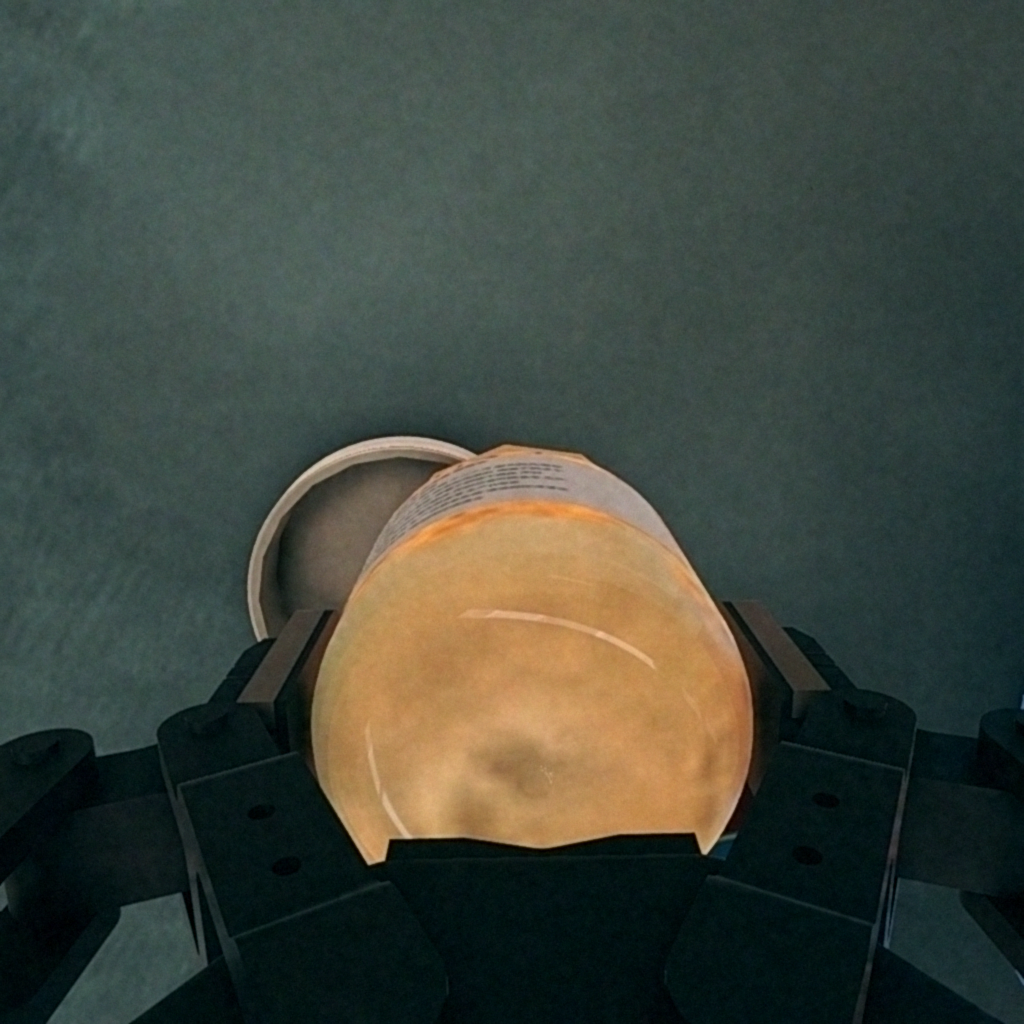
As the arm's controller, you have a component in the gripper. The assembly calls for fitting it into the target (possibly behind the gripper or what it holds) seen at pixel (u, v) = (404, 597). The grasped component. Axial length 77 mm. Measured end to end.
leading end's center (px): (523, 582)
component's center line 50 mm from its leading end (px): (529, 688)
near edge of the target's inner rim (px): (393, 457)
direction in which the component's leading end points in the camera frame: [-0.01, -0.27, 0.96]
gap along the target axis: 4.1 mm
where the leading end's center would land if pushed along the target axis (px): (522, 576)
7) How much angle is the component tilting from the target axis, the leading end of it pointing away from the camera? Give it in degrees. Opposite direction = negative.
-1
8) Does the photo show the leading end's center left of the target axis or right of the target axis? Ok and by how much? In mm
right, 27.0 mm
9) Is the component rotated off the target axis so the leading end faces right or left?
right
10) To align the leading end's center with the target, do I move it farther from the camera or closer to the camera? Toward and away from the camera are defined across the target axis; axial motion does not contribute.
farther
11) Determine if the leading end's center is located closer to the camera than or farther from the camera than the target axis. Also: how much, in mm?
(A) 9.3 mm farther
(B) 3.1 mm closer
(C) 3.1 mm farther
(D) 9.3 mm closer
B
